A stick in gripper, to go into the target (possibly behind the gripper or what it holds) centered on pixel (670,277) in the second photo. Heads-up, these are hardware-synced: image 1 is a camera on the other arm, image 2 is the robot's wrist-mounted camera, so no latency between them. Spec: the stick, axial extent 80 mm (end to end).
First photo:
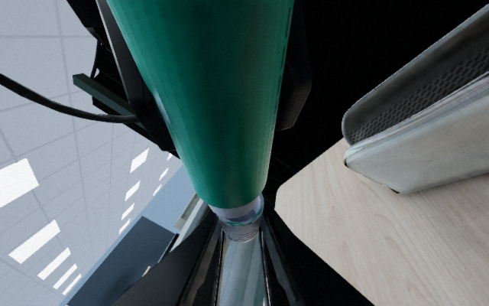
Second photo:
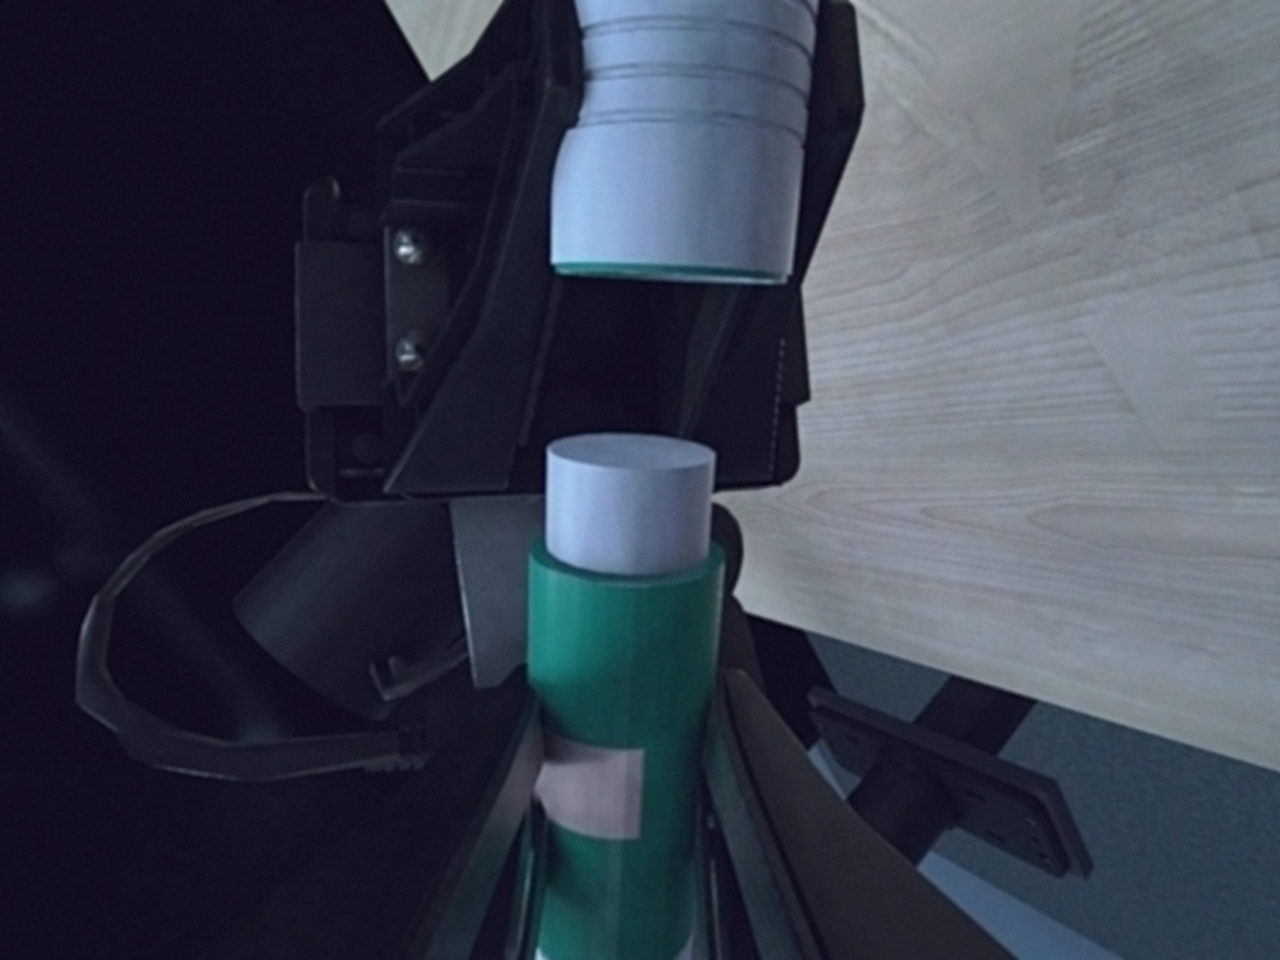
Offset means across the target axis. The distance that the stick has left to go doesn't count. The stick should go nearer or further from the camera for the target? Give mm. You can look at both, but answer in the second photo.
Nearer, 5.7 mm.

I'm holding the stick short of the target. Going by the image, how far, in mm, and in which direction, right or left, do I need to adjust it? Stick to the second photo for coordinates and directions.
3.3 mm, right

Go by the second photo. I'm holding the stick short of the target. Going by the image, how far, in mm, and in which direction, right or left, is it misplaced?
3.3 mm, left
